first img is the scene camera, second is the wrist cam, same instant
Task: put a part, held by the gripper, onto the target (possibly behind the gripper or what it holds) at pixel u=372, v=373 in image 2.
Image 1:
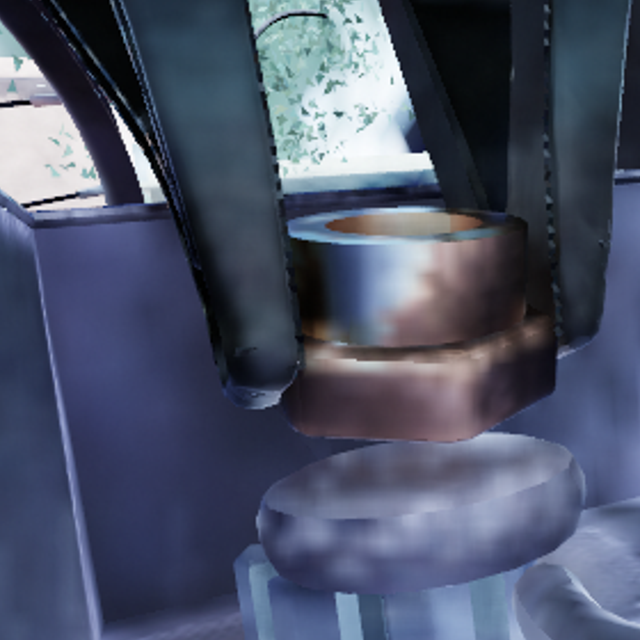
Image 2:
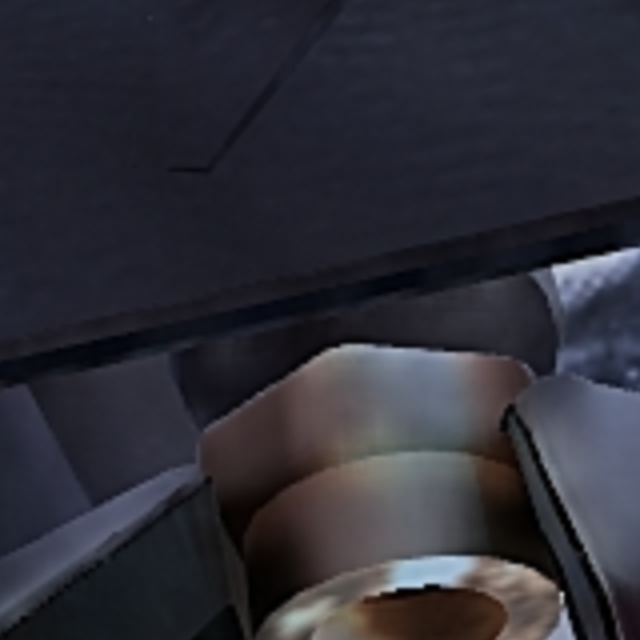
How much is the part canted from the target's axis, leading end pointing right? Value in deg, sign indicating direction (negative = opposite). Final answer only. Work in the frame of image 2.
-2
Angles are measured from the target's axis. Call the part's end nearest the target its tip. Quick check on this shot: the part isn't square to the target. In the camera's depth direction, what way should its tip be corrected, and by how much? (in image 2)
Away from the camera, 15°
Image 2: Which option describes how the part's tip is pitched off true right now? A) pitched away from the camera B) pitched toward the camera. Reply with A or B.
B
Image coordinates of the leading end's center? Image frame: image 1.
(411, 390)
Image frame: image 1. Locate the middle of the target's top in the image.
(420, 460)
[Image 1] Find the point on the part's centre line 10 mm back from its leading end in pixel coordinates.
(407, 289)
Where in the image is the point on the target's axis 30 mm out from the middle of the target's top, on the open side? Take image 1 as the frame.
(383, 148)
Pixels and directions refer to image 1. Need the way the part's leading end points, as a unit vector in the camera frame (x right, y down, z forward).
[0.00, 0.93, 0.36]
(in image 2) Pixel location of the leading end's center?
(378, 439)
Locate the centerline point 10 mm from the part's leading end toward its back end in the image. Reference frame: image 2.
(397, 556)
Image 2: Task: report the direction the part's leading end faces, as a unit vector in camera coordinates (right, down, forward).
[-0.16, -0.79, 0.59]
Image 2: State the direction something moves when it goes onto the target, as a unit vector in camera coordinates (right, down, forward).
[-0.10, -0.62, 0.78]
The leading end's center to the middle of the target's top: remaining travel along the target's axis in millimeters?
7.1 mm
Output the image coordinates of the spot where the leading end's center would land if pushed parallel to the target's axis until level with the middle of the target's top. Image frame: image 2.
(371, 377)
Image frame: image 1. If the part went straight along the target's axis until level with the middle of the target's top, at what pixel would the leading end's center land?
(419, 461)
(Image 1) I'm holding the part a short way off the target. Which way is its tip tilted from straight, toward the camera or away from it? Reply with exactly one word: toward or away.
away
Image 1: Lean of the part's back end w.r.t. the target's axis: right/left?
Right
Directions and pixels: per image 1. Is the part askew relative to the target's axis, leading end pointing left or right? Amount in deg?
4° left
